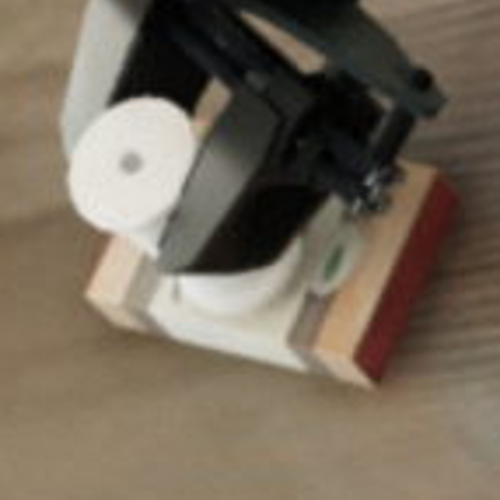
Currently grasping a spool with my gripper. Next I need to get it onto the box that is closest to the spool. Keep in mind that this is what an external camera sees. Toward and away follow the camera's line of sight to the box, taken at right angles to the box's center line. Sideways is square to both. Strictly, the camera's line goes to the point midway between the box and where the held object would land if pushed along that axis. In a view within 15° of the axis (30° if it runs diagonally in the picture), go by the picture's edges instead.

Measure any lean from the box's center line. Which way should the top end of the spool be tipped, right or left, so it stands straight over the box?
It should be tipped right.
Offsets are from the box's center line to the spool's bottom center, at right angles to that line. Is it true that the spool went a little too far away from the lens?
No
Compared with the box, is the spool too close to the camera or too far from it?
Too close
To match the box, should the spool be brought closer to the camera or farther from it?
Farther
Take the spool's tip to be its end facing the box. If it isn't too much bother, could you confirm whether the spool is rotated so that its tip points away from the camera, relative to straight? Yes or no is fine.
Yes
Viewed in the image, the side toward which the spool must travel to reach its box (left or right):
Right
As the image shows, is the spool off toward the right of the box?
No
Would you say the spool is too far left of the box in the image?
Yes
